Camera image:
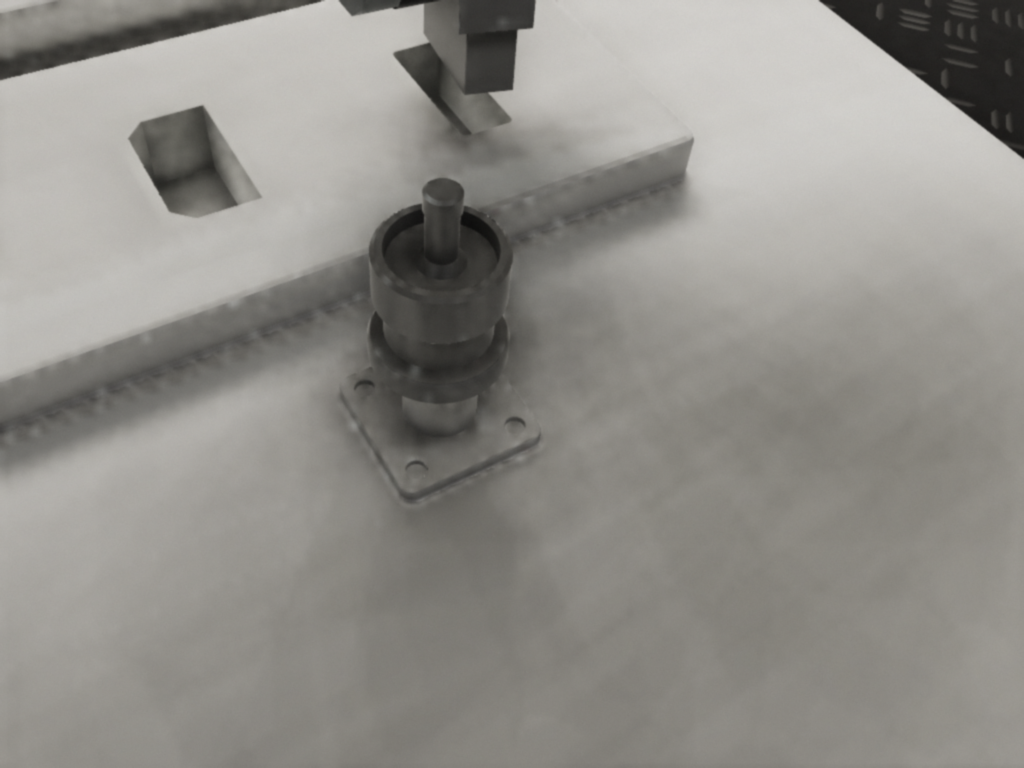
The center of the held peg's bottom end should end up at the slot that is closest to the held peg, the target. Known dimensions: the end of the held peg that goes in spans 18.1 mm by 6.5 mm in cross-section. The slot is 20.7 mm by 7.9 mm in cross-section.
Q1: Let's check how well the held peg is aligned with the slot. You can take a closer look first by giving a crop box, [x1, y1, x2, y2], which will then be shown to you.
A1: [370, 0, 650, 280]
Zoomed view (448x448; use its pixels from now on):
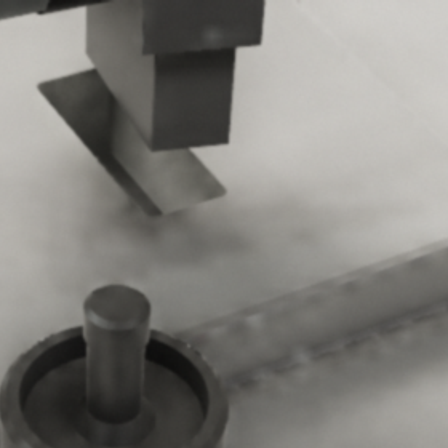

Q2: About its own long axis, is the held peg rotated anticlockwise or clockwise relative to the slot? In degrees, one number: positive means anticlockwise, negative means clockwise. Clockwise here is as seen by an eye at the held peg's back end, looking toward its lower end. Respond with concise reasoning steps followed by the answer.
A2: Across its lower end, its midline runs from (116, 100) to (191, 93)
Matched to the slot, that would run from (119, 103) to (188, 89)
So it's rolled about 12° clockwise
Final answer: -12

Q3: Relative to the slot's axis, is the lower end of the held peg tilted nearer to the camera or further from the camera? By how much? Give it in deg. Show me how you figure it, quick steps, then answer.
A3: If it were straight, the held peg would be seen about 56° from end-on
It's seen about 65° from end-on
Its back end leans 65 - 56 = 9° further from the camera, so its lower end points nearer to the camera
Final answer: Nearer, 9°

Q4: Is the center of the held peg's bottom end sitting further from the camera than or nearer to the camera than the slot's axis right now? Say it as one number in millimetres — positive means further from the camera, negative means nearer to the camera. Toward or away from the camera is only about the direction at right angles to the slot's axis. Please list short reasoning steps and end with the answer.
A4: Lower end at (154, 96), slot at (129, 136)
Gap along the axis ≈ 6.9 mm
Pushed straight in, it lands at (150, 166)
Its miss has a component of 28.4 px nearer to the camera
Scale that way ≈ 7.14 px/mm
Offset = 28.4 / 7.14 = 4.0 mm
Final answer: -4.0

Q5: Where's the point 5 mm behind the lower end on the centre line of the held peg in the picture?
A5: (156, 37)

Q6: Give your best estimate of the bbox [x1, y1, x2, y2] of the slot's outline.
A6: [34, 62, 229, 218]

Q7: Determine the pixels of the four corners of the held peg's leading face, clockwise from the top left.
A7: (85, 52), (157, 46), (229, 143), (150, 152)

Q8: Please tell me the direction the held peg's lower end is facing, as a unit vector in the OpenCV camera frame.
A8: [-0.07, 0.73, 0.68]

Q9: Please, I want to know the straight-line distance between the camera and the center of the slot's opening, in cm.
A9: 14.7 cm

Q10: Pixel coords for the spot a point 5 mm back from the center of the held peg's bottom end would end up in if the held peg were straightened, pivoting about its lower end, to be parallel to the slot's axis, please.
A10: (157, 42)

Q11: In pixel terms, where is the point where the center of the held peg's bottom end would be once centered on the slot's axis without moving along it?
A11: (132, 66)
